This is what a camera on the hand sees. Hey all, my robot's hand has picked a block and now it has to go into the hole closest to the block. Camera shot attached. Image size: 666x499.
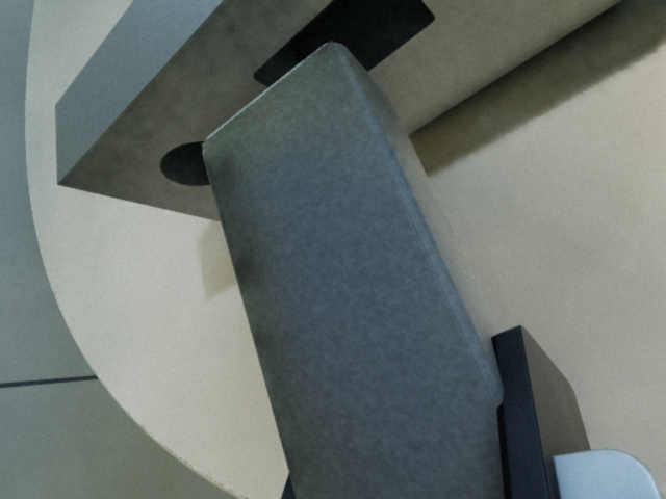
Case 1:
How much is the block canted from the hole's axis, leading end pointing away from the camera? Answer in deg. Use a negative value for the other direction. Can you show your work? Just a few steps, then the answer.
Leading end at (292, 111)
50 mm back along its center line: (350, 265)
If it were straight, that would be at (333, 270)
The difference has a component of 0.0 px further from the camera
At about 1.24 px/mm, that's 0.0 / 1.24 = 0.0 mm
Its back end leans asin(0.0 / 50) = 0° that way
=> 0
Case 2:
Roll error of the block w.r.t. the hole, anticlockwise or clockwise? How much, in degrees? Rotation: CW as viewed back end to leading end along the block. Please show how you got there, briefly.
Across its leading end, its midline runs from (236, 153) to (357, 63)
Matched to the hole, that would run from (243, 156) to (351, 58)
So it's rolled about 8° clockwise
=> 8° clockwise
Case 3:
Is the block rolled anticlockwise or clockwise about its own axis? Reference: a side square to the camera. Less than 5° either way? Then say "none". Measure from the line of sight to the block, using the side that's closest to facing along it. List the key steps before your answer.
Across its leading end, its midline runs from (236, 153) to (357, 63)
Square to the camera, that would run from (219, 139) to (366, 83)
So it's rolled about 23° anticlockwise
=> Anticlockwise
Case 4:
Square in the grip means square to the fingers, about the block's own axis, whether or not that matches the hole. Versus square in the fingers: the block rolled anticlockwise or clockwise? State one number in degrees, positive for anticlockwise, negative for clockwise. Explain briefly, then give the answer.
Across its leading end, its midline runs from (236, 153) to (357, 63)
Square in the fingers, that would run from (243, 156) to (351, 58)
So it's rolled about 8° clockwise
=> -8
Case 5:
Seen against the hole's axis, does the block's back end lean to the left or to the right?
Right
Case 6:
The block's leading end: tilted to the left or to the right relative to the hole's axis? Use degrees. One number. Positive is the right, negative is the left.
-5
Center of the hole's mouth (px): (342, 48)
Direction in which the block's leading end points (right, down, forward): [-0.32, -0.88, 0.35]
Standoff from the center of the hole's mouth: 16.9 mm
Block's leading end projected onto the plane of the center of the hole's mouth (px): (281, 67)
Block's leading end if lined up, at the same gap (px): (356, 92)
